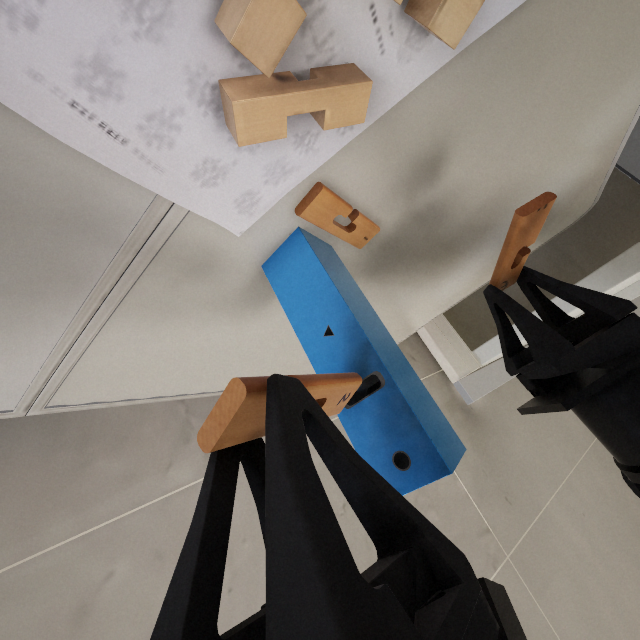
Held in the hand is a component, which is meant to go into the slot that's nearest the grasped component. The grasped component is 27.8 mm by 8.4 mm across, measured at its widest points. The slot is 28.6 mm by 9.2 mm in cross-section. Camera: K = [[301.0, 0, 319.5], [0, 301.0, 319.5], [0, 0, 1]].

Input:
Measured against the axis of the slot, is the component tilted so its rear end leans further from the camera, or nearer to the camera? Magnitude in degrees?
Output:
nearer, 4 degrees
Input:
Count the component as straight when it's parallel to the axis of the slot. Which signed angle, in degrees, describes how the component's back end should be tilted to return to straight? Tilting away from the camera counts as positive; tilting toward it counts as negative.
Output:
+4°
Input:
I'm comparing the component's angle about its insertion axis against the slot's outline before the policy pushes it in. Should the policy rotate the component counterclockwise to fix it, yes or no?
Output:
No.
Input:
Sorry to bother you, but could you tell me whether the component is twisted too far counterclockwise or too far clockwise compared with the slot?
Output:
Counterclockwise
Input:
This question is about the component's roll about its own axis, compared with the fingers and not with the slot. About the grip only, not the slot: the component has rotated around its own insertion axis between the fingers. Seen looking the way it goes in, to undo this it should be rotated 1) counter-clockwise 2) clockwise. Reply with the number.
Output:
2
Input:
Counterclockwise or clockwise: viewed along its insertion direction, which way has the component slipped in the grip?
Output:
It has slipped counterclockwise in the grip.
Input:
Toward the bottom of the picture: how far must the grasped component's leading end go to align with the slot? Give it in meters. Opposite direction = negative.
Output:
0.0002
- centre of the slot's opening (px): (361,390)
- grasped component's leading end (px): (345,393)
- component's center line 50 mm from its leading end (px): (296,402)
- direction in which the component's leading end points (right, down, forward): [0.50, 0.13, 0.85]
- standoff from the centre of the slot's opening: 0.0217 m
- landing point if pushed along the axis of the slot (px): (361,390)
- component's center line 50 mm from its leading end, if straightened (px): (290,405)
